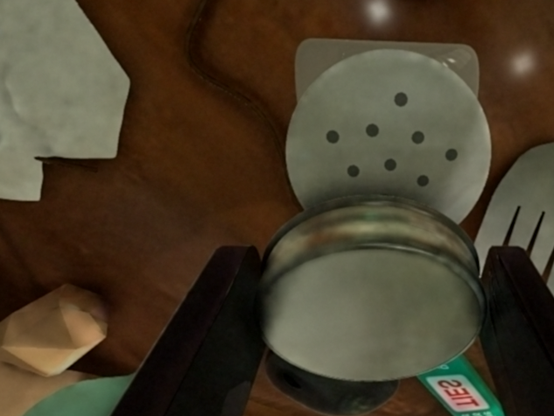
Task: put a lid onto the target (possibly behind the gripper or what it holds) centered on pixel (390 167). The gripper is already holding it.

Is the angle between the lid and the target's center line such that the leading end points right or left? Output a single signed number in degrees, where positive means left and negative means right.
0
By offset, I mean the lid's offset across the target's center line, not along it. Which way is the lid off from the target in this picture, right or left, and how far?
Left, 4 mm
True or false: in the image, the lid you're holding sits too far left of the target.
True
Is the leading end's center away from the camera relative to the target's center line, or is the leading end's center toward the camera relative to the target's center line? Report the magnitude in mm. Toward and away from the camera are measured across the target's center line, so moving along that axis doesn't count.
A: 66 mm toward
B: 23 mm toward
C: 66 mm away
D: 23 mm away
D
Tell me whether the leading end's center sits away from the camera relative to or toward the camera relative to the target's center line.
away
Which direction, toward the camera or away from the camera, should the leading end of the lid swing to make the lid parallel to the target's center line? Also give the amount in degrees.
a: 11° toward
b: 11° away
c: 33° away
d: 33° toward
b
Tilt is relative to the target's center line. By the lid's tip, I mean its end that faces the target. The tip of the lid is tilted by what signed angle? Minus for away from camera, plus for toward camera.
+11°
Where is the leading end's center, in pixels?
(373, 283)
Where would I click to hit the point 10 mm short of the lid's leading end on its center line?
(372, 323)
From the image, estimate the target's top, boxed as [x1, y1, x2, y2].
[284, 49, 492, 254]
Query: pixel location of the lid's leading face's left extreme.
(264, 285)
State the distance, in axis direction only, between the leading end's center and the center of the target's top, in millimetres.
5 mm
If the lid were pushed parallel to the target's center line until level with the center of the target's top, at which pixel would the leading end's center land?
(373, 268)
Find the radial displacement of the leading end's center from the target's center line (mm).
23 mm
